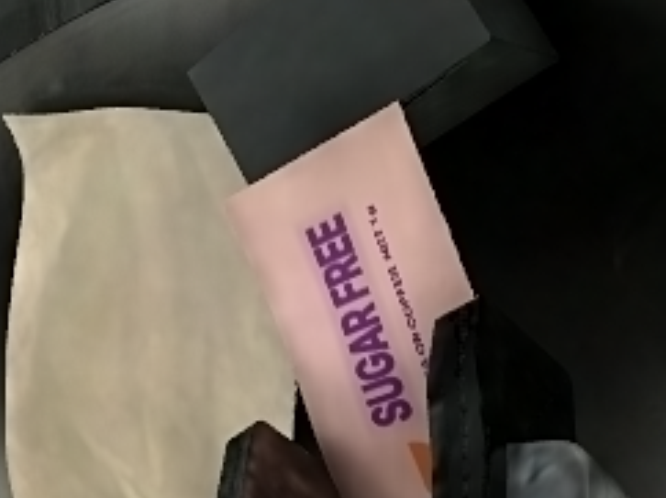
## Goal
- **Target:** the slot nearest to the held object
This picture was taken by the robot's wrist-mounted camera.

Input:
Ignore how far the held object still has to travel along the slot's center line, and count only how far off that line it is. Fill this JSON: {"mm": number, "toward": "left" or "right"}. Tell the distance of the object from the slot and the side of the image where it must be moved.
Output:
{"mm": 12, "toward": "right"}

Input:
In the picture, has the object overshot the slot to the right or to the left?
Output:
It has overshot to the left.

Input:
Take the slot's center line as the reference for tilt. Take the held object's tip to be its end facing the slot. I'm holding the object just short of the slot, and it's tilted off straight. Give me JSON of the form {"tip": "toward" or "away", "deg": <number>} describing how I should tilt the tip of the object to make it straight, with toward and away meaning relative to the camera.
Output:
{"tip": "toward", "deg": 2}

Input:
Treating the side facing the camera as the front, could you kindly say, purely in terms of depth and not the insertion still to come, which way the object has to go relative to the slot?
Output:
Toward the back

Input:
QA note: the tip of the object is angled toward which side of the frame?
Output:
Right
